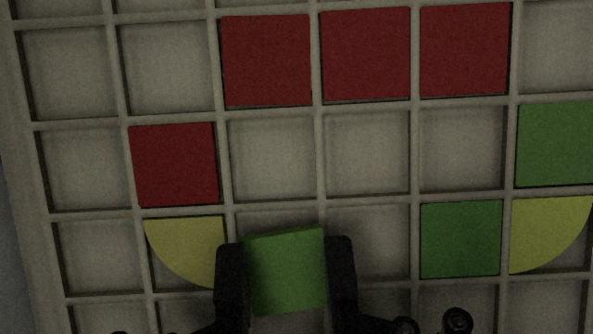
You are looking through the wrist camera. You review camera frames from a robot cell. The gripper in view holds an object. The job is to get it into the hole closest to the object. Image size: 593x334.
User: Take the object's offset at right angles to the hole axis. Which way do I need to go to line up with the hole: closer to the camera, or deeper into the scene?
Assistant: Closer to the camera.

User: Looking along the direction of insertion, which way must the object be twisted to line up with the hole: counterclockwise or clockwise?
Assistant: clockwise

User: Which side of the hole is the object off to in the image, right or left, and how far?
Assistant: Right, 3.1 mm

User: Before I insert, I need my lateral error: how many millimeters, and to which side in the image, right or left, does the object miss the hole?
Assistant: 3.1 mm, right

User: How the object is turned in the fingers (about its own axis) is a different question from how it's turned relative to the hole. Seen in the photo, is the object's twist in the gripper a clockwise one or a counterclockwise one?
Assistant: It's a counterclockwise twist.
